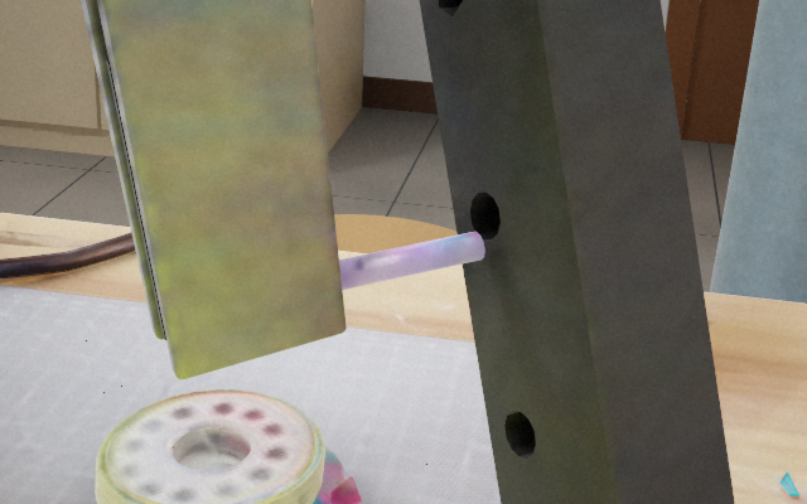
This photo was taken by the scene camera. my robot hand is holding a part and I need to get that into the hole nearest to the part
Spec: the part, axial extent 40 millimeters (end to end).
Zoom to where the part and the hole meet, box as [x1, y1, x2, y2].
[330, 80, 560, 310]
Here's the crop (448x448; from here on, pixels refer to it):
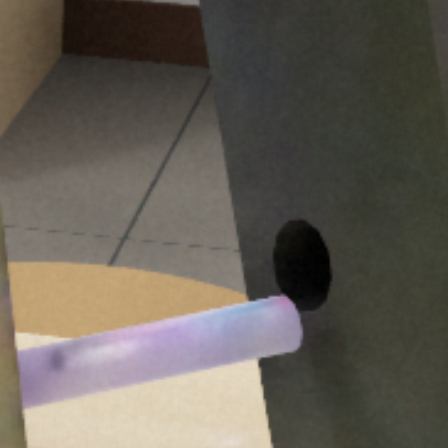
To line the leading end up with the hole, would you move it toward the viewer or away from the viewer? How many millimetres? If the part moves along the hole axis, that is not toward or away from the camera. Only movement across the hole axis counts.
Away, 0.1 mm
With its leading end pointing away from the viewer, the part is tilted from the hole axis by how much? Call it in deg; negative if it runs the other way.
-10
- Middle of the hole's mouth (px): (301, 266)
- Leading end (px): (289, 322)
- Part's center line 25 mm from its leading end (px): (40, 377)
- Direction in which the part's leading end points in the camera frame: [0.92, -0.20, 0.34]
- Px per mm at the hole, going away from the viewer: 5.9
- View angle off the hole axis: 56°
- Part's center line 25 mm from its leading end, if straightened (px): (59, 372)
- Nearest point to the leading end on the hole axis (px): (277, 271)
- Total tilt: 10°
